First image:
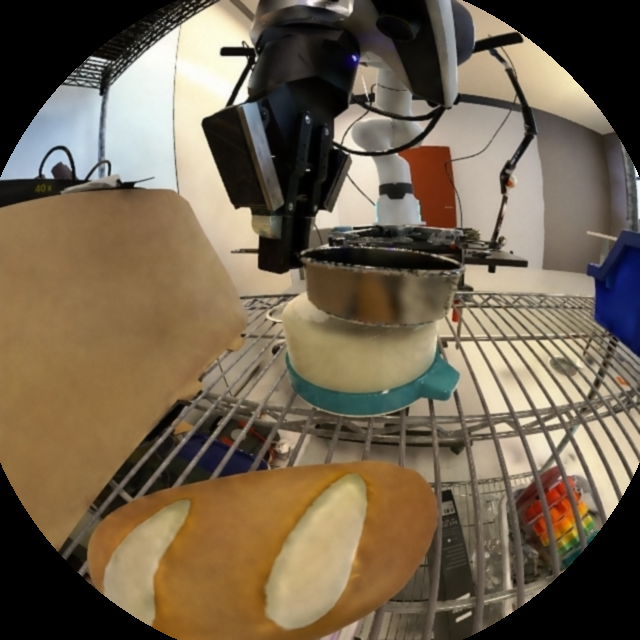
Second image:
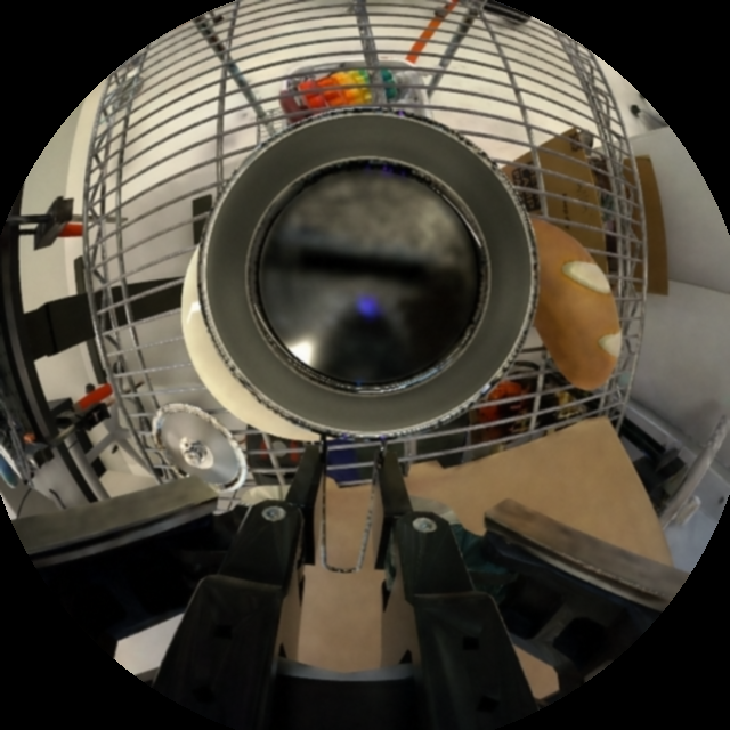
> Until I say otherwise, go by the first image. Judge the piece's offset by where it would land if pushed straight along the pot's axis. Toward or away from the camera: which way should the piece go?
Away from the camera
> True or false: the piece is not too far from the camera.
True
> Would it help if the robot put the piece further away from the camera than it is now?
Yes
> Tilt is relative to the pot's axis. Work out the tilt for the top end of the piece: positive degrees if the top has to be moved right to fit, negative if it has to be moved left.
-6.6°
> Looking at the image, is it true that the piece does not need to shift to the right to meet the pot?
Yes
